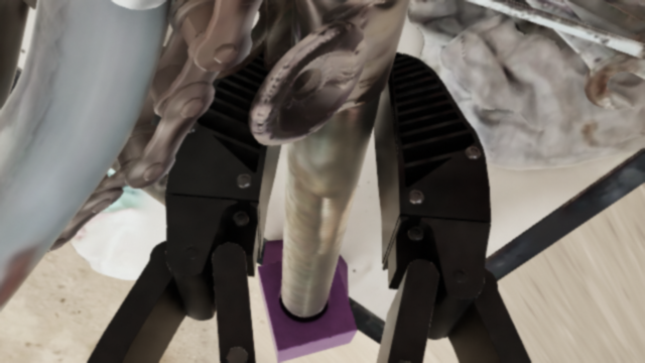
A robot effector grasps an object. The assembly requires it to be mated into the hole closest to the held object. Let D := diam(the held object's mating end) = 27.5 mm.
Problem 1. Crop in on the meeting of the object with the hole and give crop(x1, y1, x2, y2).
crop(220, 200, 380, 360)
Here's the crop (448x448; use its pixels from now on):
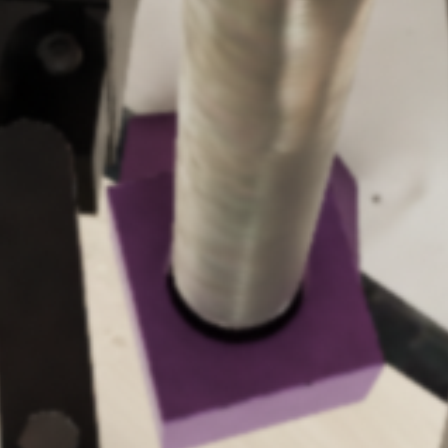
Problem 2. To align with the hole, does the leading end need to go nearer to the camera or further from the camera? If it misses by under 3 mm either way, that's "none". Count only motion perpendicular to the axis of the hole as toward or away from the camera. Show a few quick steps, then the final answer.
Leading end at (237, 265), hole at (237, 270)
Gap along the axis ≈ 11.1 mm
Pushed straight in, it lands at (235, 279)
Its miss has a component of 8.3 px nearer to the camera
Scale that way ≈ 4.48 px/mm
Offset = 8.3 / 4.48 = 1.9 mm
=> none
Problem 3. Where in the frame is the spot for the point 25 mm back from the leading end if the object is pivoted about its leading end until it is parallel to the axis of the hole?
(243, 230)
